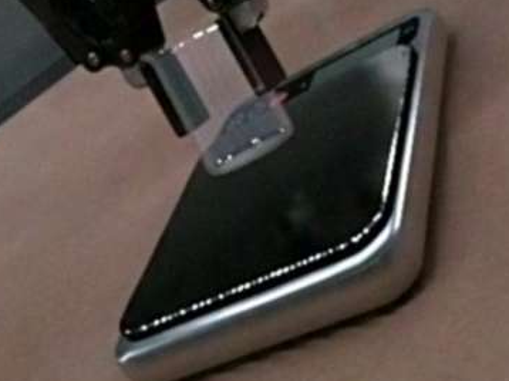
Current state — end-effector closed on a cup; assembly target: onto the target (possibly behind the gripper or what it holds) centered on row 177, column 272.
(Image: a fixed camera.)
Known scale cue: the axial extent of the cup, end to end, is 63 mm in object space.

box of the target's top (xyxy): [105, 32, 416, 345]
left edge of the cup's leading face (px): [213, 176]
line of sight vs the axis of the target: 67°
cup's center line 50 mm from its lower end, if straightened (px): [185, 72]
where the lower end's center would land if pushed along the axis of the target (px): [271, 177]
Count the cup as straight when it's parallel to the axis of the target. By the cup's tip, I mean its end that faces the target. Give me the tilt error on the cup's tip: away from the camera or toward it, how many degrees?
Toward the camera, 14°
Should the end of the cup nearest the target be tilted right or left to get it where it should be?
right
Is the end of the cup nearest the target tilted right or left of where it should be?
left
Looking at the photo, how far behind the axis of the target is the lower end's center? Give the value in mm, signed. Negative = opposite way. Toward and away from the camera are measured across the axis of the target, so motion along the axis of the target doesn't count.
0.9
